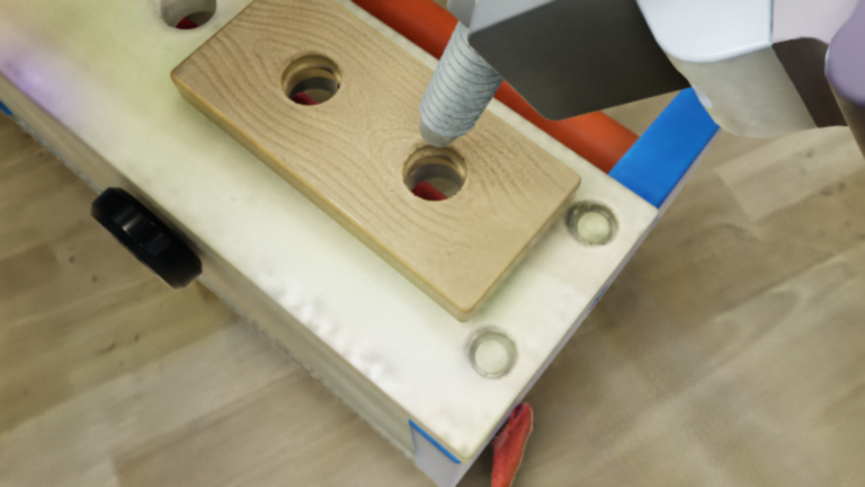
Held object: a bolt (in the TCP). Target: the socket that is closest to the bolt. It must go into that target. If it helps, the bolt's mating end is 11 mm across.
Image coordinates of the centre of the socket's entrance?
[434, 171]
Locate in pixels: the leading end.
[437, 130]
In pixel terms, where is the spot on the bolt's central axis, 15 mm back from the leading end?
[458, 92]
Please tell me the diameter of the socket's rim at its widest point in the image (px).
64 px
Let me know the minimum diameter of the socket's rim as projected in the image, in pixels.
56 px
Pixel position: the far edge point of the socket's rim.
[434, 143]
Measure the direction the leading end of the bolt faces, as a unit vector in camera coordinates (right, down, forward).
[-0.25, 0.31, 0.92]
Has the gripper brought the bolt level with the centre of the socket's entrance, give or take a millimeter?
no
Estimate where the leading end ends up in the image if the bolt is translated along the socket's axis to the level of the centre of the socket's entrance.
[437, 154]
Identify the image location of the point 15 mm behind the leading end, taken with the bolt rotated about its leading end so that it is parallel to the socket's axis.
[438, 87]
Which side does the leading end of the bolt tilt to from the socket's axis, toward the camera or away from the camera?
away
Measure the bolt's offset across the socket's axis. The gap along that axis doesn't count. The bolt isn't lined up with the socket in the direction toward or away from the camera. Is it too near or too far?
Too far
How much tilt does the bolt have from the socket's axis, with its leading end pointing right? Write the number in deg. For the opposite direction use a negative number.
-14
